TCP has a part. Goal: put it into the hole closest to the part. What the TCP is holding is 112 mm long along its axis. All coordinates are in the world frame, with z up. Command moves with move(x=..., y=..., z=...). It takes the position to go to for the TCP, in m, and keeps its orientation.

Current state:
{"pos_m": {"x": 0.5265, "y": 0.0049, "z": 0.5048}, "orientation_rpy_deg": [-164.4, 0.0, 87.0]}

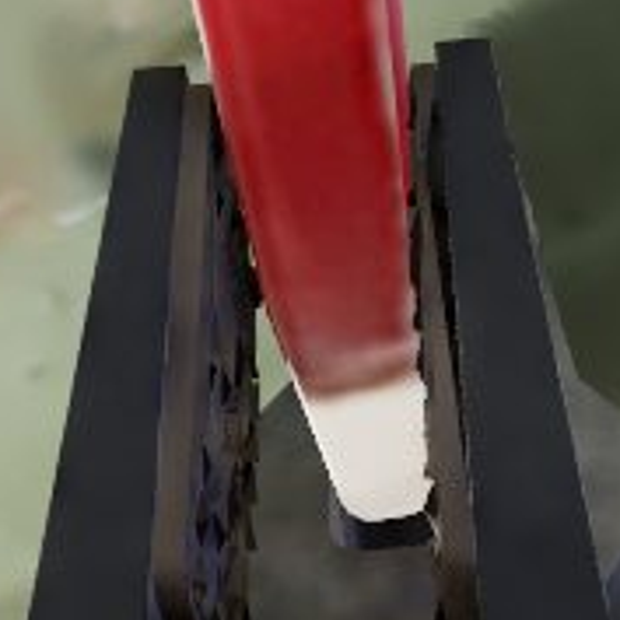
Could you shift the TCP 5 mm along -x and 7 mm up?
move(x=0.5215, y=0.0049, z=0.5118)
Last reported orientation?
[-164.4, 0.0, 87.0]
